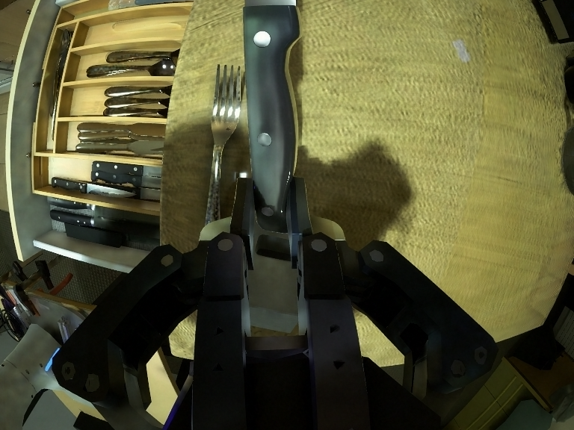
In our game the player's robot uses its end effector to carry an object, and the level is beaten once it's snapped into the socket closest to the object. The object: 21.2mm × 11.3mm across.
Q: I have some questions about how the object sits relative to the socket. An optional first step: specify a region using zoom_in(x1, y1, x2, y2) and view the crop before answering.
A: zoom_in(170, 80, 390, 300)
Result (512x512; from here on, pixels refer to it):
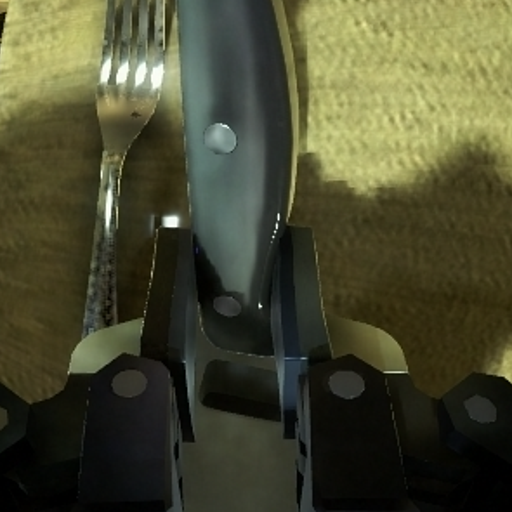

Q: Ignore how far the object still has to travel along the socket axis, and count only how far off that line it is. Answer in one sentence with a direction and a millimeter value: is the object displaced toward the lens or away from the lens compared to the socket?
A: It is displaced 2.0 mm away from the lens.

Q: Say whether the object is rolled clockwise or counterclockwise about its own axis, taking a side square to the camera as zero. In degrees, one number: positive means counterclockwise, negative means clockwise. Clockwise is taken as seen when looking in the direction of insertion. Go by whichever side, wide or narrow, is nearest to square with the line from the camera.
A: -13

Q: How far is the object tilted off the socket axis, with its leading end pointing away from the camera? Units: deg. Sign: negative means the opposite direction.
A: -4

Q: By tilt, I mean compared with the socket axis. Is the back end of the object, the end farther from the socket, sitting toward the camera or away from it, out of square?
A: Away from it

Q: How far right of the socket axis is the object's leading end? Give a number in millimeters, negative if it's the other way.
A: -2.3

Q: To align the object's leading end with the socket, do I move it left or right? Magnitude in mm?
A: right, 2.3 mm

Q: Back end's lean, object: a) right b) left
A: b

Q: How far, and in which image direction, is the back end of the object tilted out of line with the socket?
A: 8° to the left

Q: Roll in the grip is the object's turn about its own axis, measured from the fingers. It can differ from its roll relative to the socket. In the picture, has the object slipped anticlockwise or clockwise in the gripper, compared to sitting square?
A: clockwise

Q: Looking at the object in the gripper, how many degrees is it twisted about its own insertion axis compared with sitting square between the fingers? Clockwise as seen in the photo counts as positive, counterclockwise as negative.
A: 14°

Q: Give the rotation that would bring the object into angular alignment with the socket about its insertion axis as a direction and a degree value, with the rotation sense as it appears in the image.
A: anticlockwise 2 deg

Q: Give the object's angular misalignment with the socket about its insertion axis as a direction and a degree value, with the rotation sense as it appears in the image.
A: clockwise 2 deg
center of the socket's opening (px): (249, 390)
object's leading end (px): (250, 341)
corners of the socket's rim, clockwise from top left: (208, 356), (301, 376), (294, 425), (195, 405)
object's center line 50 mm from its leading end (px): (246, 153)
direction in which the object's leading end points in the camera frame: [-0.01, 0.71, 0.70]

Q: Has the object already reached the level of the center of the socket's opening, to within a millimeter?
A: no
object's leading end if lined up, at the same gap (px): (258, 350)
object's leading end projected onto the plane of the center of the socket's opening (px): (242, 382)
